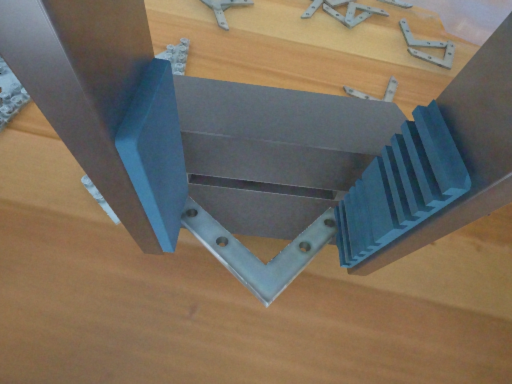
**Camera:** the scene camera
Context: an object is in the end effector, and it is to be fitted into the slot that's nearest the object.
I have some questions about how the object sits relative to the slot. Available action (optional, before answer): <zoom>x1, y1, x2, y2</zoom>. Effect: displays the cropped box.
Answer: <zoom>130, 90, 390, 350</zoom>
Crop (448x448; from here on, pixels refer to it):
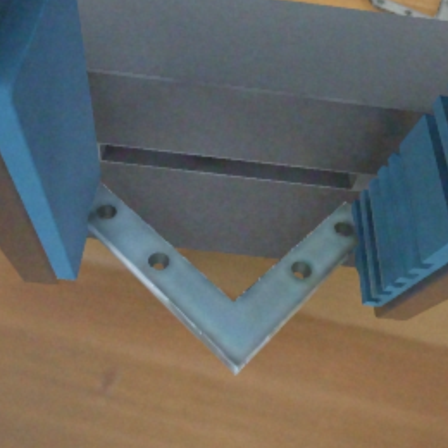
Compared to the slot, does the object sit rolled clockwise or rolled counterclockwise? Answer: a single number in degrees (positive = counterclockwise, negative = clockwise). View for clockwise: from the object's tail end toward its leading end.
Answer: -2.1
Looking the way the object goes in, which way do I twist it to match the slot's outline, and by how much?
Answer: Counterclockwise, 2.1°
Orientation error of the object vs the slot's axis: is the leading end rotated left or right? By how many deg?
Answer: Left, 4.7 deg
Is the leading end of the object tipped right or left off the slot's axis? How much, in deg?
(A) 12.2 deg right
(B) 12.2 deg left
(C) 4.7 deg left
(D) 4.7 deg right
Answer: C
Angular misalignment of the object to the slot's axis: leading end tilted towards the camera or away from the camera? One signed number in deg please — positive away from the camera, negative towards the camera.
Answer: -0.6
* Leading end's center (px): (226, 194)
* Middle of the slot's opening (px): (228, 167)
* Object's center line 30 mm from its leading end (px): (234, 338)
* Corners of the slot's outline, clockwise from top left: (99, 143), (358, 174), (351, 189), (100, 160)
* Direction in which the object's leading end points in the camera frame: [-0.03, -0.68, 0.73]
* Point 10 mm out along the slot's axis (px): (227, 201)
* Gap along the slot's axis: 7.9 mm
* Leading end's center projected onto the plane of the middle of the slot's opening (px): (227, 167)
